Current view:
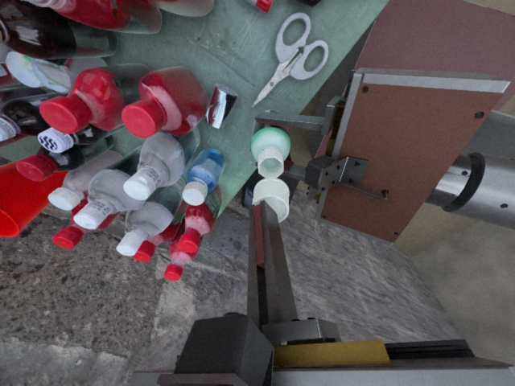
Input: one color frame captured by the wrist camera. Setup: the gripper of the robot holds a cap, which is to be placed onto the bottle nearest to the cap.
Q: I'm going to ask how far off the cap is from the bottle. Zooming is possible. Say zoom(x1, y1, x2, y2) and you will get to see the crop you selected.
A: zoom(210, 140, 310, 240)
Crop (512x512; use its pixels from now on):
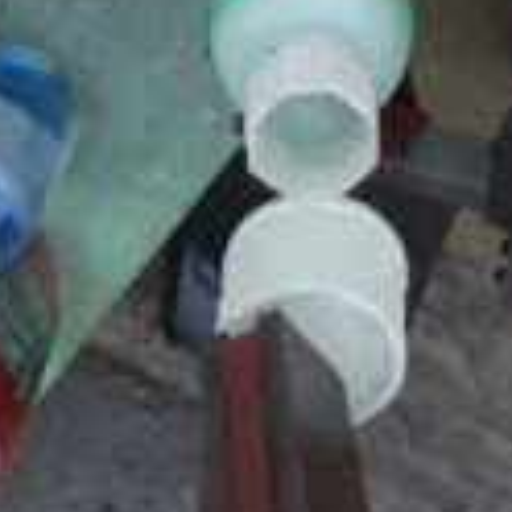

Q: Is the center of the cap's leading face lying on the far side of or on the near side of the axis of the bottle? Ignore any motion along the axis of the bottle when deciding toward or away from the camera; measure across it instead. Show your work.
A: Leading end at [315, 266], bottle at [311, 144]
Gap along the axis ≈ 22.5 mm
Pushed straight on, it lands at [313, 194]
Its miss has a component of 50.1 px to the far side
Scale that way ≈ 4.52 px/mm
Offset = 50.1 / 4.52 = 11.1 mm
So: Far side
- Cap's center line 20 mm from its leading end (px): [309, 339]
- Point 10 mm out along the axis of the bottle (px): [312, 173]
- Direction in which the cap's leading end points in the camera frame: [0.10, -0.57, 0.82]
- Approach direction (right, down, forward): [0.05, -0.62, 0.78]
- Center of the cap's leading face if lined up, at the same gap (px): [312, 214]
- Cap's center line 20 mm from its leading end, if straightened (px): [316, 345]
